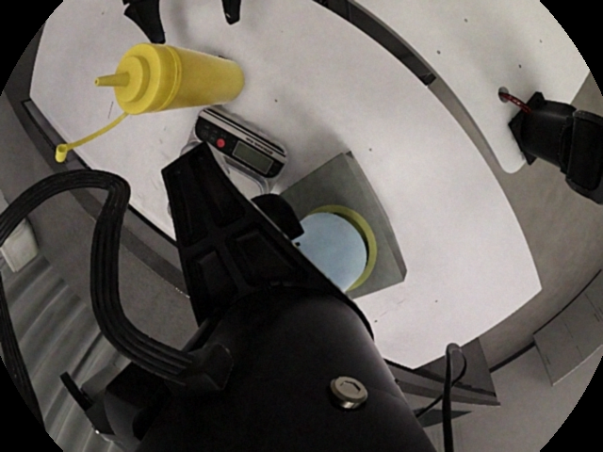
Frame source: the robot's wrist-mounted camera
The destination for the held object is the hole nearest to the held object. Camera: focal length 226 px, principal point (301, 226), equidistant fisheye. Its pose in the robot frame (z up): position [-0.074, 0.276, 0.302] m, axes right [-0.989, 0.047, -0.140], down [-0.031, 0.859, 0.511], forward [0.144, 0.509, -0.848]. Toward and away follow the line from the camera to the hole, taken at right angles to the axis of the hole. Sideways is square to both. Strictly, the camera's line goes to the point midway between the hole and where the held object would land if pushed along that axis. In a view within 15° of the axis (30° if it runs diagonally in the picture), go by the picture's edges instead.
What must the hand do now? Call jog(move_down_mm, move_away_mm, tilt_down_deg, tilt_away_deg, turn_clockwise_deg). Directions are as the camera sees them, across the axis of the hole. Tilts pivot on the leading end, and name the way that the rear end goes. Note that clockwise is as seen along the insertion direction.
jog(0.4, 3.6, -11, -9, 0)
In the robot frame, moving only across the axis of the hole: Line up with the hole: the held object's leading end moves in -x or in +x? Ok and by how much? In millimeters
3 mm +x
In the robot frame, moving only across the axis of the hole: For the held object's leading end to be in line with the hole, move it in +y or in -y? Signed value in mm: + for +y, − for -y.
+2
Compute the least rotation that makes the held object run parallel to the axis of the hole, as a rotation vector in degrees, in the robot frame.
[13, 0, -6]
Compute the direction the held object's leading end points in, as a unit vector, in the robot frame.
[-0.41, 0.15, -0.90]
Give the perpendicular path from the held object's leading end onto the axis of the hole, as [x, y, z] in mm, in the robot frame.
[2.8, 2.4, -0.2]
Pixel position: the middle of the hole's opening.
(332, 250)
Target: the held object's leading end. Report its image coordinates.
(327, 251)
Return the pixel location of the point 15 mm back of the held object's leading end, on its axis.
(319, 258)
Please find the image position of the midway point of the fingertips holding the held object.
(293, 282)
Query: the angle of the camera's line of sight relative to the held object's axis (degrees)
38
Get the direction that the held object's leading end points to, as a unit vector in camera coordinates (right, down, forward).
[0.54, -0.32, 0.78]
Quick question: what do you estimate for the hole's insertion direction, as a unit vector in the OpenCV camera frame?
[0.51, -0.08, 0.85]
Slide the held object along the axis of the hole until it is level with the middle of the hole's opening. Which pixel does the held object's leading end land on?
(334, 248)
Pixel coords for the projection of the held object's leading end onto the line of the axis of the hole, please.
(324, 253)
